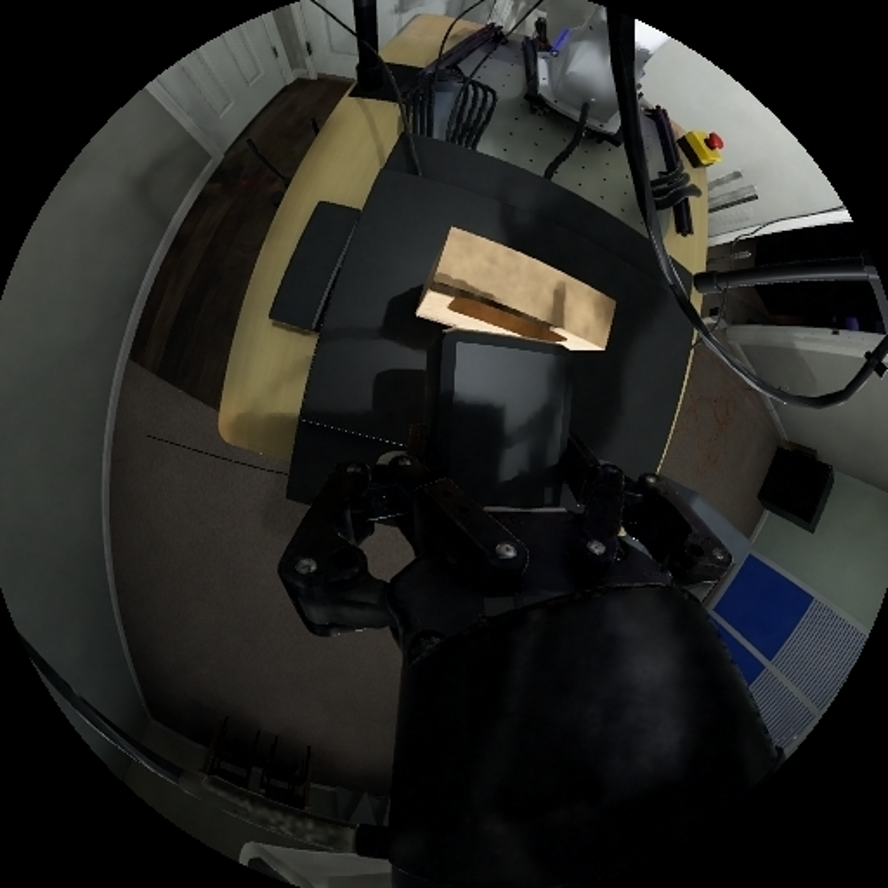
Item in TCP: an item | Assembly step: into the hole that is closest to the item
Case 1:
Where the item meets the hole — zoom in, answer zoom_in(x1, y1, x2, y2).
zoom_in(310, 90, 760, 540)
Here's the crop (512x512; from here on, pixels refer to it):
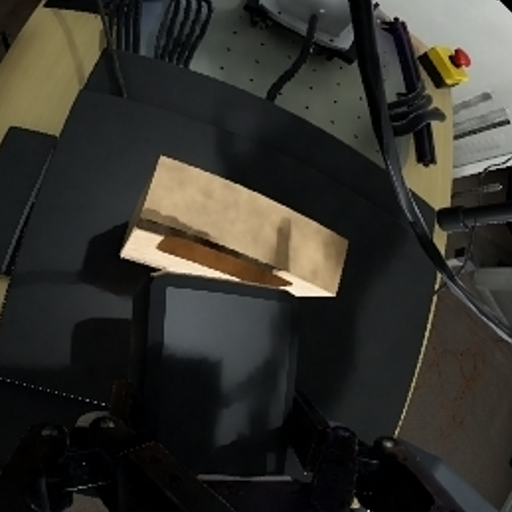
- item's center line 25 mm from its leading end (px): (212, 337)
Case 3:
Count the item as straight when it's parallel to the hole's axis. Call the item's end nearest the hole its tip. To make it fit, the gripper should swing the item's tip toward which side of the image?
Right
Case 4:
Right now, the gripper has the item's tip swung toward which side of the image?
Left
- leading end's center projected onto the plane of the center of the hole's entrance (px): (225, 250)
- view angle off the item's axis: 79°
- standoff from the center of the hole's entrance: 17.2 mm
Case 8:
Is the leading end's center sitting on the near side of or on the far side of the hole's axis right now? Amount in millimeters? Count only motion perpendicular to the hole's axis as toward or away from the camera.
Can't tell exactly from this view: somewhere between 37.0 mm to the near side and 15.0 mm to the near side. A closer look or another angle would help.
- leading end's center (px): (215, 283)
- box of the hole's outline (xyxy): [152, 233, 299, 288]
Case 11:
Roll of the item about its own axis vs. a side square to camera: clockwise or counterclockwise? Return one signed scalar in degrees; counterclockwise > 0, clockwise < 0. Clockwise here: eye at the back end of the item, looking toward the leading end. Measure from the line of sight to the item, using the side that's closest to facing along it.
-20
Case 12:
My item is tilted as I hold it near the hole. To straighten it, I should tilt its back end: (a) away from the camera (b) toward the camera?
a
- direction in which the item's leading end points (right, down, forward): [0.06, -0.99, -0.14]
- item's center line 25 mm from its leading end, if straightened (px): (200, 334)
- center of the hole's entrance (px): (222, 264)
